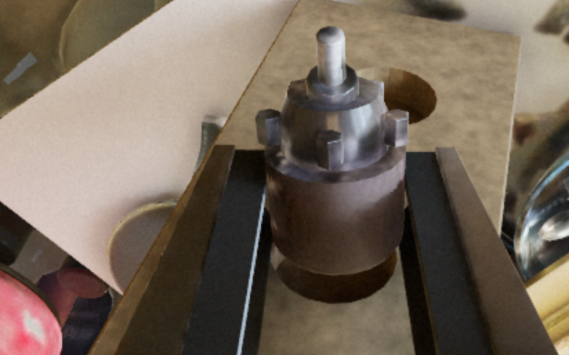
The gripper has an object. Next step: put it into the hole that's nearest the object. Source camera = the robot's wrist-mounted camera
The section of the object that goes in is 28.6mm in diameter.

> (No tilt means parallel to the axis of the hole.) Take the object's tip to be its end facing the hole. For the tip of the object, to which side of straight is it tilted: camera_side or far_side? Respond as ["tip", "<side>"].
["tip", "camera_side"]
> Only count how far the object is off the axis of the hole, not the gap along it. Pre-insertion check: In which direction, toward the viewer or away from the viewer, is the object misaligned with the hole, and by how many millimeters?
Toward the viewer, 3.1 mm
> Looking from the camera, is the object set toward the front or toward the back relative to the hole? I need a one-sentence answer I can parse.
It is set toward the front.
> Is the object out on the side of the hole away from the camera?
No
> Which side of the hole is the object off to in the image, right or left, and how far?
Right, 0.7 mm
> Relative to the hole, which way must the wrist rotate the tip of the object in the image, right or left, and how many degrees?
Left, 5 degrees
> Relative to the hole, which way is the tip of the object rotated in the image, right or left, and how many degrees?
Right, 5 degrees
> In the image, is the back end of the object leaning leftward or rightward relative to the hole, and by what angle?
Leftward, 5°
